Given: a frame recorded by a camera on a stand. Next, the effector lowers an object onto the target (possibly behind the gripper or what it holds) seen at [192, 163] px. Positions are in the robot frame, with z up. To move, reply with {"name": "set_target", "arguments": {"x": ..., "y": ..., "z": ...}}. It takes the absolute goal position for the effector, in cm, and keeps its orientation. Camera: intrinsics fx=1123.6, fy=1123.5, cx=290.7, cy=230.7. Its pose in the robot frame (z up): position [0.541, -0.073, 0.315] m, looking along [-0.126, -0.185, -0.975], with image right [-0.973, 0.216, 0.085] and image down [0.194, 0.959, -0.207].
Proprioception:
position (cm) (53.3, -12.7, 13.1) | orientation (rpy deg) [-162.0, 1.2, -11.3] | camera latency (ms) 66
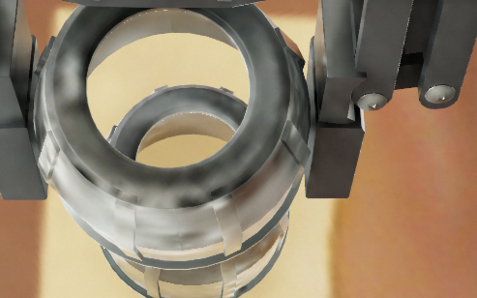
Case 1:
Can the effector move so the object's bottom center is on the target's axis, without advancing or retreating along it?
{"name": "set_target", "arguments": {"x": 53.0, "y": -12.9, "z": 13.1}}

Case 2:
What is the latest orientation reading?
[-162.0, 1.2, -11.3]
